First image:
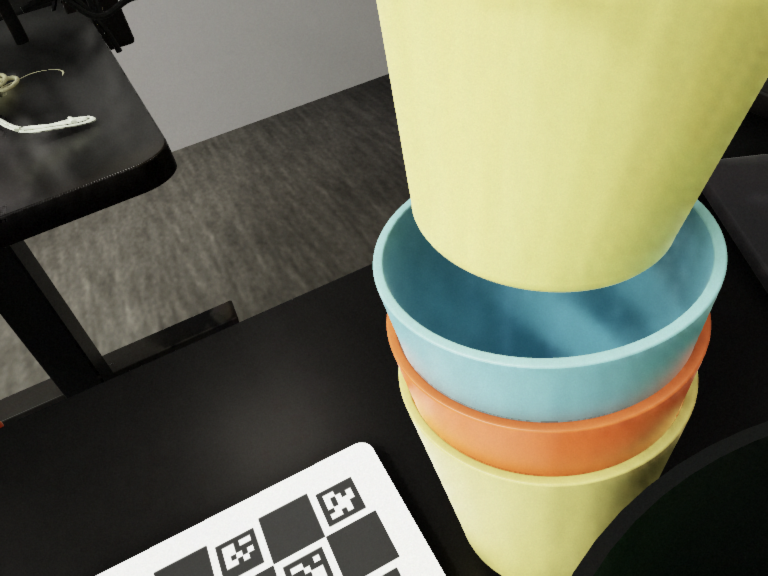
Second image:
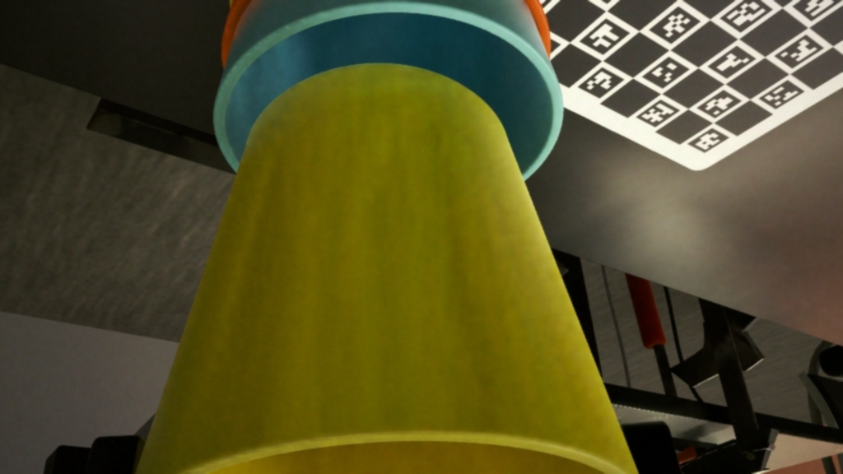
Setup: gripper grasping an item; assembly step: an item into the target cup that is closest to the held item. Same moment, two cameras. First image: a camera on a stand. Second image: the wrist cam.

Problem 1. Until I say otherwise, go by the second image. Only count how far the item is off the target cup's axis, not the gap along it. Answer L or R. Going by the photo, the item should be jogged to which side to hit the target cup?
R

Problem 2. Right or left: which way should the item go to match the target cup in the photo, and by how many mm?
Right, 3.1 mm

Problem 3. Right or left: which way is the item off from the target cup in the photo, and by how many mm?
Left, 3.1 mm

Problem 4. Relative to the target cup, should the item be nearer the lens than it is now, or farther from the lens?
Nearer

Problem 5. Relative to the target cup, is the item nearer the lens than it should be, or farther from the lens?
Farther

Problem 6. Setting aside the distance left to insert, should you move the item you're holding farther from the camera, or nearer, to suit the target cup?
Nearer

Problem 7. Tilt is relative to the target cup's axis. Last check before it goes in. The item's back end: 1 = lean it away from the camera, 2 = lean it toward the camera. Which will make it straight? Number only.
1

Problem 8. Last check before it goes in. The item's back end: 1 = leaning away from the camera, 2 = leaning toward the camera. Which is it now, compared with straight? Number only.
2

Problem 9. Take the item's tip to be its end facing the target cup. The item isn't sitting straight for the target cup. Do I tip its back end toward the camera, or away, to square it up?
Away
